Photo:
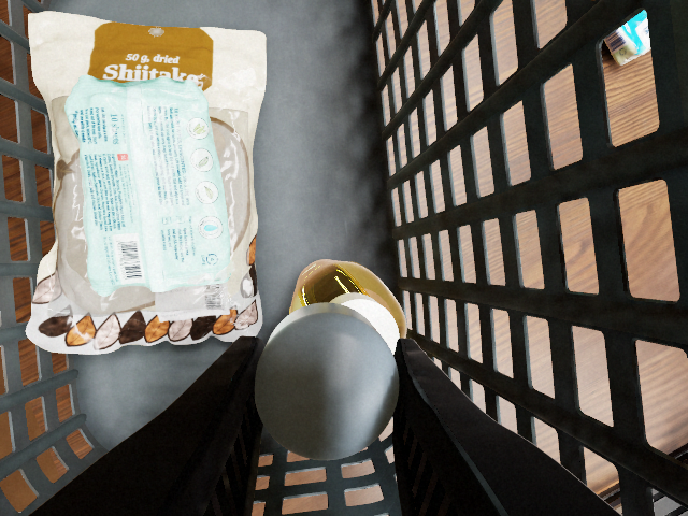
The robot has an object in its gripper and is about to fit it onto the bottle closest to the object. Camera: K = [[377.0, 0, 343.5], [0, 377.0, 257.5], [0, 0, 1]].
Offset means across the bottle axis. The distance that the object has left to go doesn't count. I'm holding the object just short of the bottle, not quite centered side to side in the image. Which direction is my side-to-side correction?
Rightward.

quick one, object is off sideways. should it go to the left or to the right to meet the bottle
to the right

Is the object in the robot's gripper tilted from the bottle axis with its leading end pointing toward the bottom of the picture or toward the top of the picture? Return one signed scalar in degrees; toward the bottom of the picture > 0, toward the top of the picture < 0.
+0.4

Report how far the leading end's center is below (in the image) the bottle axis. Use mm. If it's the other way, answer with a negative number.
+1.8

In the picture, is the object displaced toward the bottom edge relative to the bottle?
Yes

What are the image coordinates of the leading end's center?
x=325, y=363

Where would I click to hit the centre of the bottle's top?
x=359, y=339

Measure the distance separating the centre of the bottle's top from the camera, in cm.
13.2 cm

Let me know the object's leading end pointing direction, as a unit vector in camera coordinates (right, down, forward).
[-0.08, 0.02, 1.00]

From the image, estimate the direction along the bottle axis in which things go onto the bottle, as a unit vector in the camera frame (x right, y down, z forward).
[-0.07, 0.02, 1.00]

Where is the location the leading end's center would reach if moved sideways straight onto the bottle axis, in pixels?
x=369, y=356

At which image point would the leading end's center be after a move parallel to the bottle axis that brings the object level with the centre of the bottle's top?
x=323, y=345

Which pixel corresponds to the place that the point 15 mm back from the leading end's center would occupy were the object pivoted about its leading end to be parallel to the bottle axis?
x=326, y=379
